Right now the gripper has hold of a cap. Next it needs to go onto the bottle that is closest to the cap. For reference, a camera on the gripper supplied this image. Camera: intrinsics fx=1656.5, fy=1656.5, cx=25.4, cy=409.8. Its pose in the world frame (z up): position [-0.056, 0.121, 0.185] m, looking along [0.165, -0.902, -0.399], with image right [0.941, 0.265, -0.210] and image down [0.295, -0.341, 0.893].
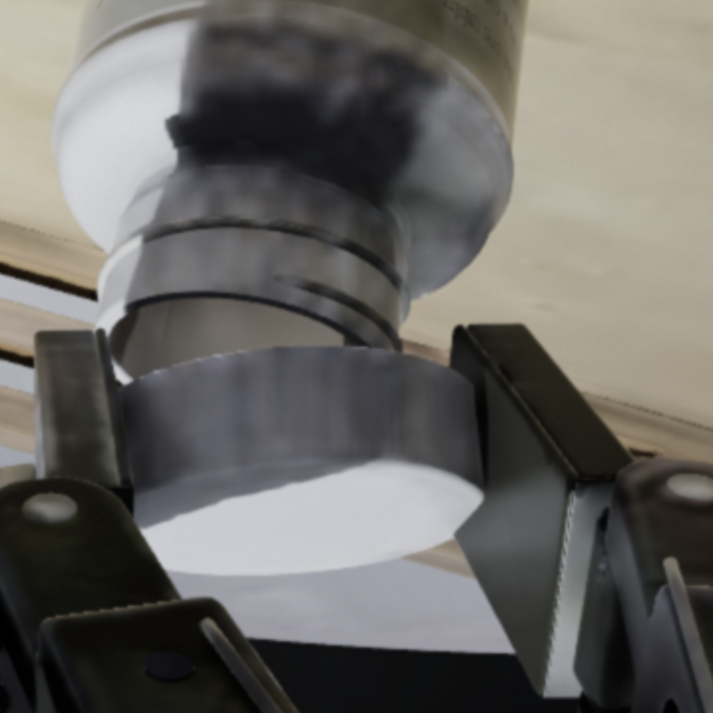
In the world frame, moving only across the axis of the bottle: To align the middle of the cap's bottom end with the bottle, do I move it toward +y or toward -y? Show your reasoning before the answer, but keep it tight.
Move to the right ≈ -5.0 mm, along [0.95, 0.32, 0.00]
Move away from the viewer ≈ 17.6 mm, along [0.32, -0.95, 0.00]
y: -5.0 × 0.32 + 17.6 × -0.95 = -18.3 mm
So: -y

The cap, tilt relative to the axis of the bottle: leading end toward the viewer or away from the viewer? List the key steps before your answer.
If it were straight, the cap would be seen about 65° from end-on
It's seen about 70° from end-on
Its rear end leans 70 - 65 = 5° away from the viewer, so its leading end points toward the viewer
So: Toward

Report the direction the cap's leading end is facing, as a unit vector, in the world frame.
[-0.24, 0.00, -0.97]

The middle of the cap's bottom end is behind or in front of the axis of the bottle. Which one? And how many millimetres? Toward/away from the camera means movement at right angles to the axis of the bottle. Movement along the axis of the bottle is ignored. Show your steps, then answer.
Leading end at (277, 419), bottle at (239, 366)
Gap along the axis ≈ 14.1 mm
Pushed straight on, it lands at (297, 300)
Its miss has a component of 73.8 px toward the viewer
Scale that way ≈ 4.19 px/mm
Offset = 73.8 / 4.19 = 17.6 mm
So: 17.6 mm in front

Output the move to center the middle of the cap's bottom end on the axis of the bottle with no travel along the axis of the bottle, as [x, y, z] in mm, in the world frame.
[0.9, -18.3, 0.0]

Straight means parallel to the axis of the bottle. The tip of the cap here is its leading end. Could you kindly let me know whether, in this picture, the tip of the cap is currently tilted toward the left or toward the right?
The tip is tilted toward the left.

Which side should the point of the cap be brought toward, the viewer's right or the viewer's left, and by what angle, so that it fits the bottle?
The viewer's right, 13°

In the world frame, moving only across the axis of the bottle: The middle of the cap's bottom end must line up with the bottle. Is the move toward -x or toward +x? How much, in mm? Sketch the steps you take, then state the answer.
Move to the right ≈ -5.0 mm, along [0.95, 0.32, 0.00]
Move away from the viewer ≈ 17.6 mm, along [0.32, -0.95, 0.00]
x: -5.0 × 0.95 + 17.6 × 0.32 = 0.9 mm
So: 0.9 mm +x
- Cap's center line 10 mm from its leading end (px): (285, 512)
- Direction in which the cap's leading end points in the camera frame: [-0.03, -0.94, 0.35]
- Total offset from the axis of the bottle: 18.3 mm
